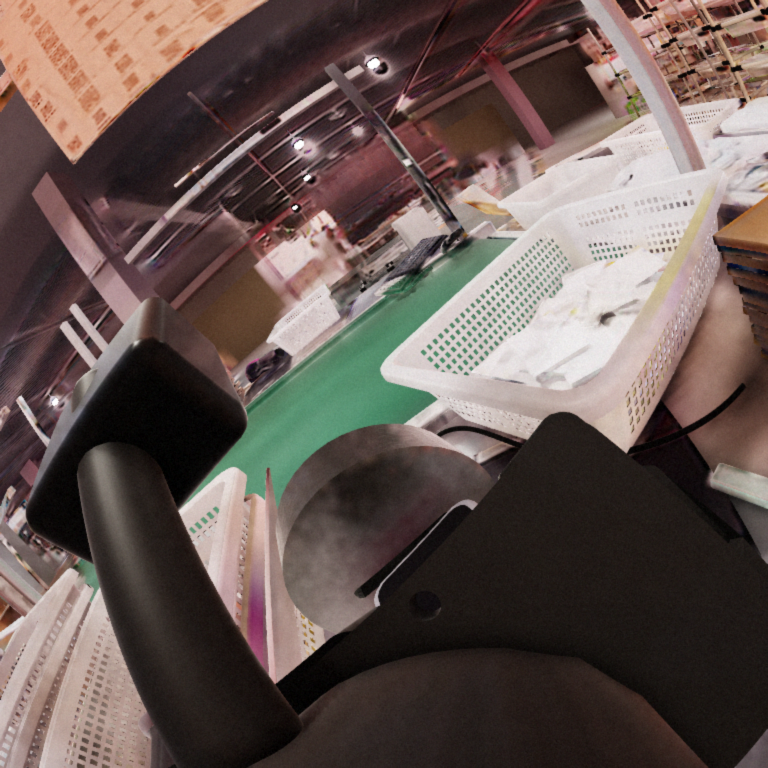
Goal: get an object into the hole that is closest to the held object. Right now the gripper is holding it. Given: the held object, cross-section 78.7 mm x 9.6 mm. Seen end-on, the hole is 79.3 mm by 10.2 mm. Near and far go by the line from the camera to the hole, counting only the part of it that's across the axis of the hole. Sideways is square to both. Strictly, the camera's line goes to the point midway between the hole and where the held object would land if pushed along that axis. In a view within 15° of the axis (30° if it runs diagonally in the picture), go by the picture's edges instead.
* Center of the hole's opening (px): (403, 557)
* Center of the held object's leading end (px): (421, 548)
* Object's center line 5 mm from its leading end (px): (423, 552)
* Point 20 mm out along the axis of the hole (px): (416, 576)
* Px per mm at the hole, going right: 1.6
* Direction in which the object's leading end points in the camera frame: [-0.20, -0.04, 0.98]
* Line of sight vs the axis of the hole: 43°
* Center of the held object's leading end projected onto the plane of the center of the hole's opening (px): (408, 532)
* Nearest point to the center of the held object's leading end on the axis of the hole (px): (415, 574)
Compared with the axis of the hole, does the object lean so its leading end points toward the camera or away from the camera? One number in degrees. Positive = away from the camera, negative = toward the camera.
12
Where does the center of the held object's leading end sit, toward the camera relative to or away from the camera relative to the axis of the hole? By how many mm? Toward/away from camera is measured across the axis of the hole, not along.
15.0 mm toward
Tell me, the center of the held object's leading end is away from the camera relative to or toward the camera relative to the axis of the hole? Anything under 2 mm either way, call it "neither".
Toward
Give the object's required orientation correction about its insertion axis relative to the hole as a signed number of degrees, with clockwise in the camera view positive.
6°
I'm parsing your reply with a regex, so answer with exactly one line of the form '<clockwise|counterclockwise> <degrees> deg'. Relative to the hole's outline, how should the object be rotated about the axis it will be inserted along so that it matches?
clockwise 6 deg
